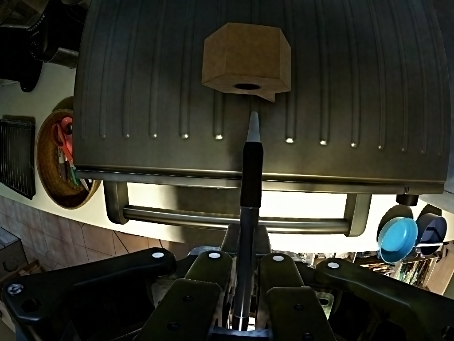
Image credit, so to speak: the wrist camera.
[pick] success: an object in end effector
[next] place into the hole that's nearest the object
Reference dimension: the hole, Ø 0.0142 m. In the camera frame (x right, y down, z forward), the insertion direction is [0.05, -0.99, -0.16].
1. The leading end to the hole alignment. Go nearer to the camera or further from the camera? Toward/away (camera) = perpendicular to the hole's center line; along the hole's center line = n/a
Further

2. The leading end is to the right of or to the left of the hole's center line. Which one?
Right

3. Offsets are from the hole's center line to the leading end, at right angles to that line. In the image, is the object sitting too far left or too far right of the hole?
Right

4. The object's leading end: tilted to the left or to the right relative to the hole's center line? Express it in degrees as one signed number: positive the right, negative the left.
-0.9

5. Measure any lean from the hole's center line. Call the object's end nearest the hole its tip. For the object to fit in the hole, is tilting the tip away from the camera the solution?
No

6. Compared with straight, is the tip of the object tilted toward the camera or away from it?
The tip is tilted 8.1° away from the camera.

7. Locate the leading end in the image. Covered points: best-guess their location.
[254, 112]

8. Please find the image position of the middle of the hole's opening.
[247, 86]

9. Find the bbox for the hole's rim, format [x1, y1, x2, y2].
[234, 83, 259, 89]

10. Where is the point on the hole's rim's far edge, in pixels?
[247, 89]

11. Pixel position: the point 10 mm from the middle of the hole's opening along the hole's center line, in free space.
[246, 104]

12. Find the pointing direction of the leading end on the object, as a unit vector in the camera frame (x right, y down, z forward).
[0.05, -1.00, -0.02]

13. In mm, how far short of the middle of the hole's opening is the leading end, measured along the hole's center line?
15.2 mm

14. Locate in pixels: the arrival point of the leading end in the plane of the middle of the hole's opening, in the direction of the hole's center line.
[255, 83]
